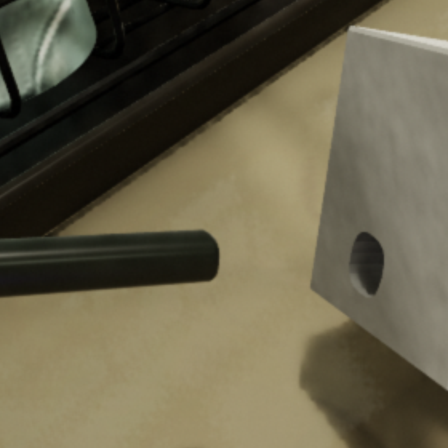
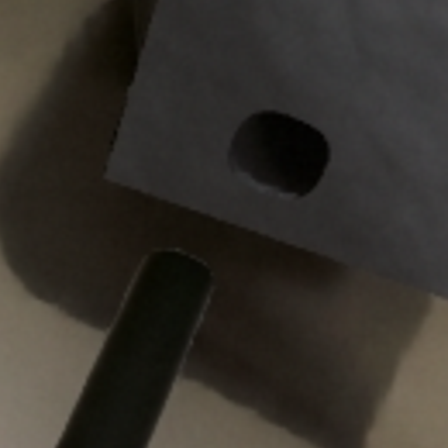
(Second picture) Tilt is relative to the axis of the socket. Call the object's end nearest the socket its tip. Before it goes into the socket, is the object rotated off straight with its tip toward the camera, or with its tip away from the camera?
It's rotated with its tip toward the camera.
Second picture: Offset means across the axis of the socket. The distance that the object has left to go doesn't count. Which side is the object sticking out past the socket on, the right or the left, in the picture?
left
